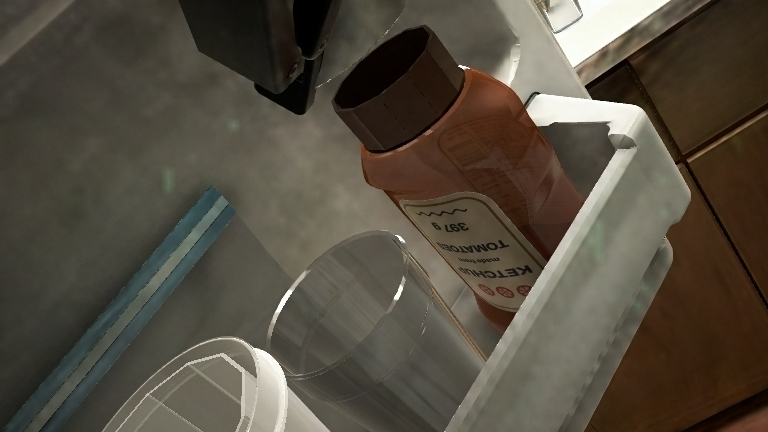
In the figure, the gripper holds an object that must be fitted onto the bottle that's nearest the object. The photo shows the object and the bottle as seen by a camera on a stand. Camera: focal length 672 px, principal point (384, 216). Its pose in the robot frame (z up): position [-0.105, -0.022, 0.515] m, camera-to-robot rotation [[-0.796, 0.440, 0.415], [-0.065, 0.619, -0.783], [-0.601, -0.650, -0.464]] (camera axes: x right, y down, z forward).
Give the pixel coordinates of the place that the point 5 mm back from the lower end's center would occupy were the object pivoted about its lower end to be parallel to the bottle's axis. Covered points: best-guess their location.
(340, 31)
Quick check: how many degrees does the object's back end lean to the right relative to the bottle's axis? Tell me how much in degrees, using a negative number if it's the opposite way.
0
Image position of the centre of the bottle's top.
(380, 67)
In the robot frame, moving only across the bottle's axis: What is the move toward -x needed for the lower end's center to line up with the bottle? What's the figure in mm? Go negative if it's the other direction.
3.0
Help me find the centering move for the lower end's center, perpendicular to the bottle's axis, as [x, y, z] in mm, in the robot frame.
[-3.0, -1.3, 0.0]
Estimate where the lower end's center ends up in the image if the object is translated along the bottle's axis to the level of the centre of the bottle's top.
(373, 72)
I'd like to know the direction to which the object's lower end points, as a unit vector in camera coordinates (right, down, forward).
[0.60, 0.66, 0.45]
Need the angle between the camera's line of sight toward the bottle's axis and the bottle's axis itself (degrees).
72
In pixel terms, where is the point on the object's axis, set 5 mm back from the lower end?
(340, 31)
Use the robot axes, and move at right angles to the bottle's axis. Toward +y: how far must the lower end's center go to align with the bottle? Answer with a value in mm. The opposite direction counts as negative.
-1.3
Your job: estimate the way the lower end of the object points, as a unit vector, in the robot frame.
[-0.01, 0.01, -1.00]
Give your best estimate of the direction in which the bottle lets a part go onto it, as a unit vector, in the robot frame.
[0.00, 0.00, -1.00]
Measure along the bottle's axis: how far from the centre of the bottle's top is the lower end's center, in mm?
15.1 mm
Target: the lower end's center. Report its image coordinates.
(348, 42)
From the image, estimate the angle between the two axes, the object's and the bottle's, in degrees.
1
